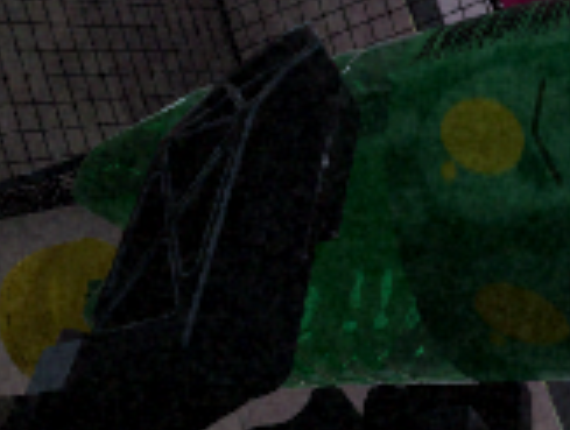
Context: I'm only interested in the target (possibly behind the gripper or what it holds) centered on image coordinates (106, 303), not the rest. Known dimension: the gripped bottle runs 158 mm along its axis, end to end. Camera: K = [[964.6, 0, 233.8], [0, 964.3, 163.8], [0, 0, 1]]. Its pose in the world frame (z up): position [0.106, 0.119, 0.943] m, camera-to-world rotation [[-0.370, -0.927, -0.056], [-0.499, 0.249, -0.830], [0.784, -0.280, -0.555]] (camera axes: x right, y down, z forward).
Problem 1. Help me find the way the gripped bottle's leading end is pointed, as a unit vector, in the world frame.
[0.11, -0.05, -0.99]
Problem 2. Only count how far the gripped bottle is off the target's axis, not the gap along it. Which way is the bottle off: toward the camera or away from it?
Away from the camera, 5 mm.
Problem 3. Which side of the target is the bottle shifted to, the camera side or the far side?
The far side, 5 mm.
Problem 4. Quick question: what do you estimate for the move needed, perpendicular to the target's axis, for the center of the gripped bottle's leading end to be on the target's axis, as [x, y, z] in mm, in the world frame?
[-7.2, 5.9, 0.0]
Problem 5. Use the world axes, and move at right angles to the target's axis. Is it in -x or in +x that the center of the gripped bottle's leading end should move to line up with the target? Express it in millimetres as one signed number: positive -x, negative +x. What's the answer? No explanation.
7
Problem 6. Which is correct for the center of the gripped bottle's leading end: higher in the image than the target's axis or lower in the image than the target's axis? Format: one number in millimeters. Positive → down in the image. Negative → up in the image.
-8
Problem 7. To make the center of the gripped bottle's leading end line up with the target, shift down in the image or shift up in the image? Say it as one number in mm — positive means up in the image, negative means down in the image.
-8
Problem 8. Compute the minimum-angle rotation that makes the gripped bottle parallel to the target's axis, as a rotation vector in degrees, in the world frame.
[3, 6, 0]
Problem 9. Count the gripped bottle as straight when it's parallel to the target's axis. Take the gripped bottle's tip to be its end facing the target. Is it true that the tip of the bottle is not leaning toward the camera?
Yes
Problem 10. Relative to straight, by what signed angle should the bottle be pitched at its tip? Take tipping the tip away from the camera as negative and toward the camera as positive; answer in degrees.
+2°
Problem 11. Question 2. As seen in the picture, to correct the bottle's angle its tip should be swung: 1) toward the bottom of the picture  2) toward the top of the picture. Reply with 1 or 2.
1
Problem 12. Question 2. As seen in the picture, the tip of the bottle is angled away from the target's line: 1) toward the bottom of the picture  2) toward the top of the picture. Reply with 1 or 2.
2
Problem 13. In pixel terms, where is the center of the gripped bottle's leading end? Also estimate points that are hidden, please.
(155, 248)
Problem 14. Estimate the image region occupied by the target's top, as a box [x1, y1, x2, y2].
[54, 237, 152, 371]
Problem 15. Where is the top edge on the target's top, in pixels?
(87, 237)
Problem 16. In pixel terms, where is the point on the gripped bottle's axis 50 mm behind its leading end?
(368, 216)
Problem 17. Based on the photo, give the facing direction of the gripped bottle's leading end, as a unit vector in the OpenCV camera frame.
[-0.80, 0.16, 0.58]
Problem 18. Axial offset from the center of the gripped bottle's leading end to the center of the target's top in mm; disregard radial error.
13 mm
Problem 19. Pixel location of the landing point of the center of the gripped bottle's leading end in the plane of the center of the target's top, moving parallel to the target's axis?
(110, 262)
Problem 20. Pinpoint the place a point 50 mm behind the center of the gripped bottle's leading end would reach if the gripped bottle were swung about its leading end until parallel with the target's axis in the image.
(363, 183)
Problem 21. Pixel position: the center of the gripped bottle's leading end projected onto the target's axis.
(152, 290)
